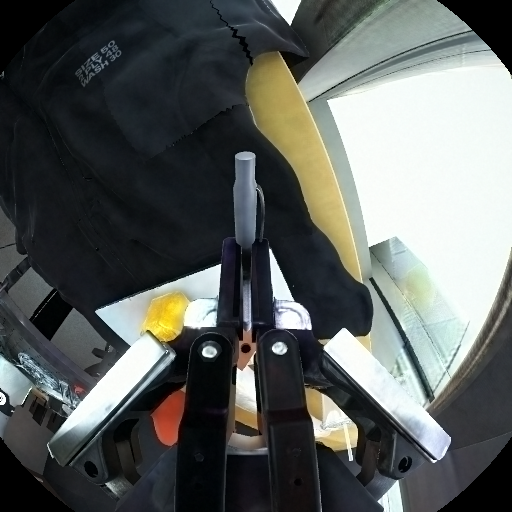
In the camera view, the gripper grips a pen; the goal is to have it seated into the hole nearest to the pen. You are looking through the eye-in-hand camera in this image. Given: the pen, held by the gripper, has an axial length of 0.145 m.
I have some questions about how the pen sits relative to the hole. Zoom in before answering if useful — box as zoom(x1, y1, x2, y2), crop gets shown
zoom(200, 290, 300, 390)
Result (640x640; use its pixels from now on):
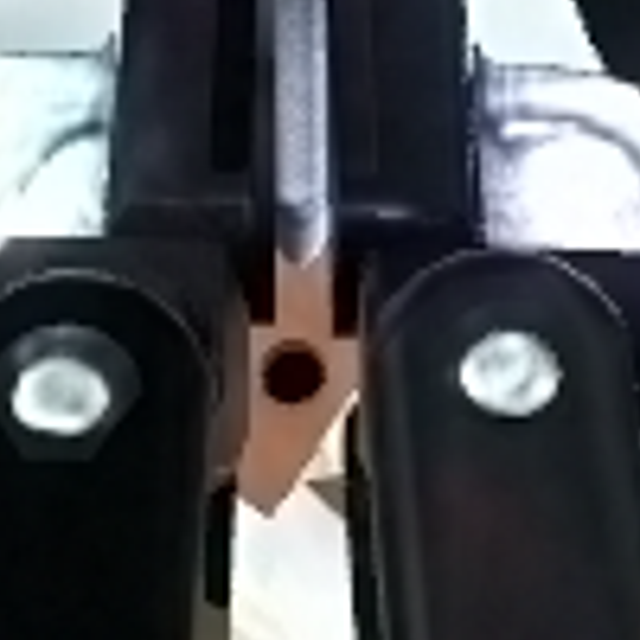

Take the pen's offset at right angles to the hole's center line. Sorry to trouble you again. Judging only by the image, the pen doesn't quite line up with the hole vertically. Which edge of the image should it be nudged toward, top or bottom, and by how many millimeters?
Bottom, 13.6 mm

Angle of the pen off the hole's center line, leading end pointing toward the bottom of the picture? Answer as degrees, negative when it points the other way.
10

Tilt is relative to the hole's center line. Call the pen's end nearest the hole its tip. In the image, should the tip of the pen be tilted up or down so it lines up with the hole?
up

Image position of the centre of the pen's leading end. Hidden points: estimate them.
[299, 260]

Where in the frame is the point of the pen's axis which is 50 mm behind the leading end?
[297, 95]

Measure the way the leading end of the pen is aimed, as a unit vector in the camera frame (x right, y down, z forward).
[-0.03, 0.62, 0.78]

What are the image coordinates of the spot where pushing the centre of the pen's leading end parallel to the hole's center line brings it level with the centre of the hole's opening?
[300, 274]

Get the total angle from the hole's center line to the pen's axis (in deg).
10°
